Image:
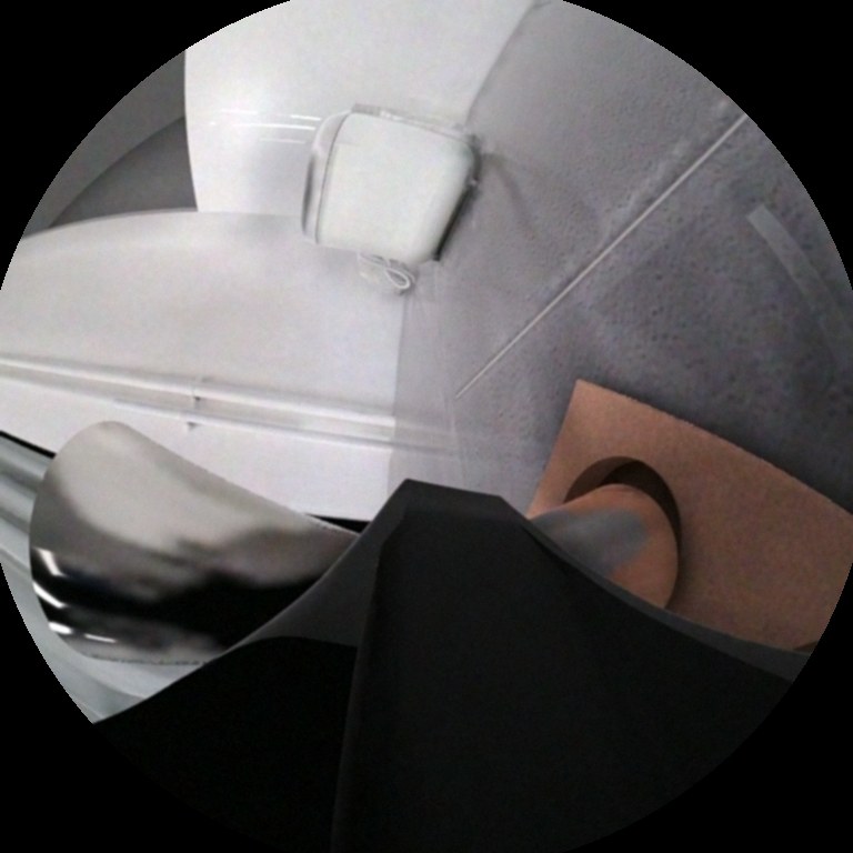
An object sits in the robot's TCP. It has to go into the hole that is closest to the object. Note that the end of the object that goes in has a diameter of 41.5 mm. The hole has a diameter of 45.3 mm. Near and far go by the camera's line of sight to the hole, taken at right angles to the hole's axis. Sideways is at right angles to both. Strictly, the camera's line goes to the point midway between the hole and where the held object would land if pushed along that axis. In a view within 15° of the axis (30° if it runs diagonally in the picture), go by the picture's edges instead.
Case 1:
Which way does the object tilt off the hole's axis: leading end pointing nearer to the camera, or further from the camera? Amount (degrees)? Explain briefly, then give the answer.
If it were straight, the object would be seen about 38° from end-on
It's seen about 39° from end-on
Its rear end leans 39 - 38 = 1° further from the camera, so its leading end points nearer to the camera
=> Nearer, 1°
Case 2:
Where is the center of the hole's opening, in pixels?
(609, 538)
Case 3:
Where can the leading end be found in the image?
(611, 561)
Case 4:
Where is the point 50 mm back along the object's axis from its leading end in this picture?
(431, 587)
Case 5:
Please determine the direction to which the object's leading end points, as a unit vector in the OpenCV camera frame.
[0.95, 0.12, 0.28]
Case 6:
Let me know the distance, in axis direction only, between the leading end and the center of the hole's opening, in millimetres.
1.9 mm
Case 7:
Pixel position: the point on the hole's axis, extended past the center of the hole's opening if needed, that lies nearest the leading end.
(605, 538)
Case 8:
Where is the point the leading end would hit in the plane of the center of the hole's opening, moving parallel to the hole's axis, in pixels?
(615, 560)
